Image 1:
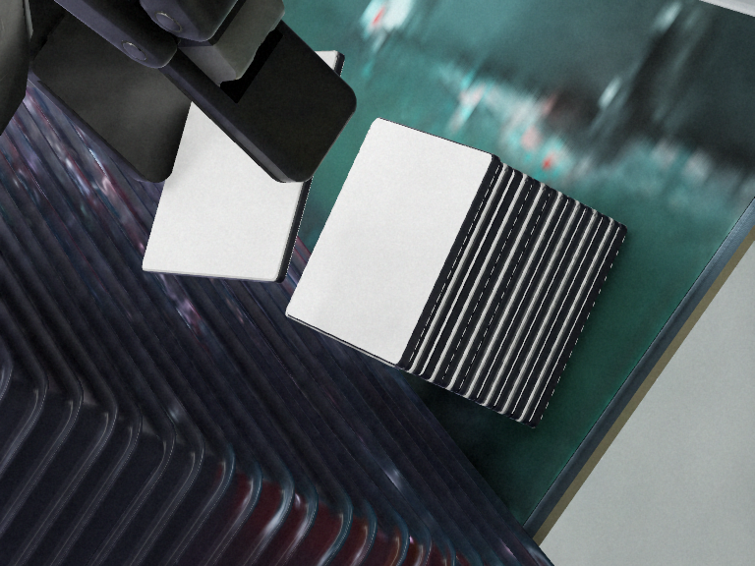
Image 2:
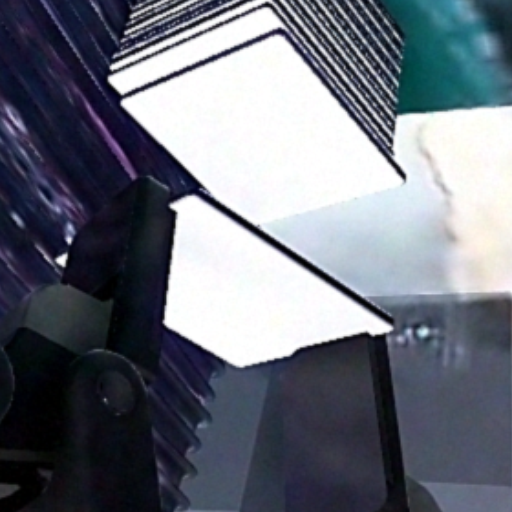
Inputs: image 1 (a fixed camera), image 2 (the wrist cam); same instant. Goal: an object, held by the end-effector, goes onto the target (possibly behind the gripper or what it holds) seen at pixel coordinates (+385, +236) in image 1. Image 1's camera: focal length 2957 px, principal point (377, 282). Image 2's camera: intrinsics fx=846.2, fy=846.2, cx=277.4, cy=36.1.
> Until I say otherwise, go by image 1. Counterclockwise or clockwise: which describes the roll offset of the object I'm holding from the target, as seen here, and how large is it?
Counterclockwise, 11°.
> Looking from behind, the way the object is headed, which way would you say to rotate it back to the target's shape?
Clockwise.
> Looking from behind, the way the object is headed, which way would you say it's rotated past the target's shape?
Counterclockwise.
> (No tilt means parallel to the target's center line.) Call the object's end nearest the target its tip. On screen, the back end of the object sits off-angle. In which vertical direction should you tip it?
Up
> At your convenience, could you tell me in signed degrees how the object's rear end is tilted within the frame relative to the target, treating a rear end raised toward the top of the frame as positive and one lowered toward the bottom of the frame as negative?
-4°
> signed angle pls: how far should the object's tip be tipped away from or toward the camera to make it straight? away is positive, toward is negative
-4°
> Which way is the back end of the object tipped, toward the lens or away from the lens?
Toward the lens
